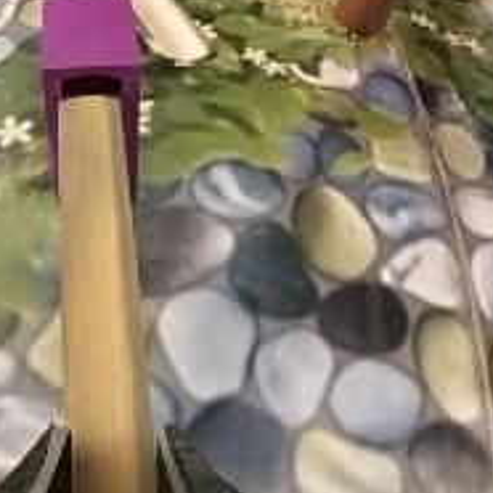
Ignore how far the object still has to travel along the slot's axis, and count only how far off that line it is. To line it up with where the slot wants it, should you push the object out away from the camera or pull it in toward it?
Push out
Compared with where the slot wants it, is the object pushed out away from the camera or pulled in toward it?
Pulled in
